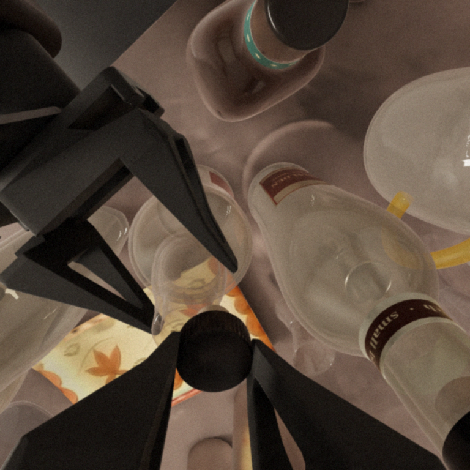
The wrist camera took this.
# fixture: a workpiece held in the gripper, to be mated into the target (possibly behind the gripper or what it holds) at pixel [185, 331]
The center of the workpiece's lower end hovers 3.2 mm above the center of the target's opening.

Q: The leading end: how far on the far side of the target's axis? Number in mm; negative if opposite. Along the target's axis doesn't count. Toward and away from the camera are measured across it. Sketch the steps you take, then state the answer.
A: Leading end at (213, 319), target at (185, 331)
Gap along the axis ≈ 3.2 mm
Pushed straight in, it lands at (213, 314)
Its miss has a component of 16.3 px to the near side
Scale that way ≈ 1.93 px/mm
Offset = 16.3 / 1.93 = 8.4 mm
Answer: -8.4
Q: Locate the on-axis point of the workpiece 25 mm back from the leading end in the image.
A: (214, 358)
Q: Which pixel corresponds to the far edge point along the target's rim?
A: (185, 352)
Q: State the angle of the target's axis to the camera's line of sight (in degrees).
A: 36 degrees
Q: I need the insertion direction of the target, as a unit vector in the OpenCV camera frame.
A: [-0.09, -0.35, 0.93]
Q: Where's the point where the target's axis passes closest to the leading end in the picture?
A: (185, 335)
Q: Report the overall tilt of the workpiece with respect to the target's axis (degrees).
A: 1 degree
